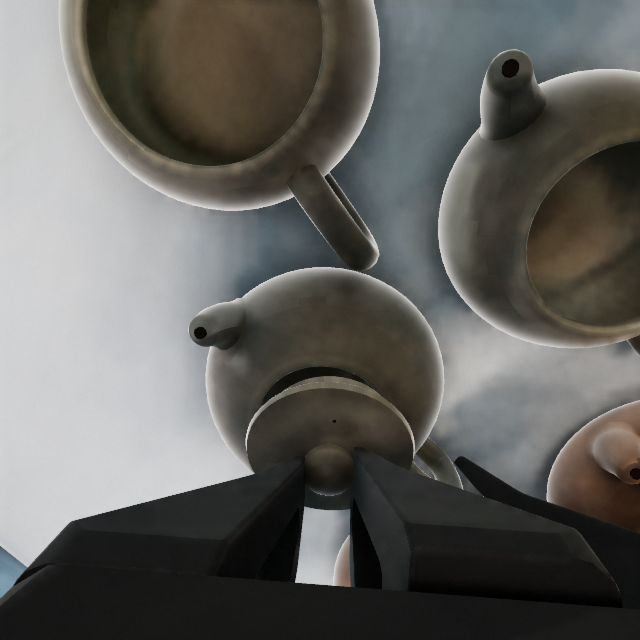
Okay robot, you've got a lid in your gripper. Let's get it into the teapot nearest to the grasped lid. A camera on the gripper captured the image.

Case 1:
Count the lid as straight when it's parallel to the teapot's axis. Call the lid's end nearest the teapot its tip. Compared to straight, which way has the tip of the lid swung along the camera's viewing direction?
Toward the camera
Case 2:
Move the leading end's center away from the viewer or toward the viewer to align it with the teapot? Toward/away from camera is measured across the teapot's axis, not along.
away
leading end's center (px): (330, 426)
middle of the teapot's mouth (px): (322, 425)
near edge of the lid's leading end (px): (333, 374)
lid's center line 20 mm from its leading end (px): (327, 483)
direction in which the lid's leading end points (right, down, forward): [0.05, -0.49, 0.87]
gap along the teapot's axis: 0.8 cm
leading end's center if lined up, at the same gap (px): (321, 442)
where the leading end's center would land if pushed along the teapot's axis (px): (331, 410)
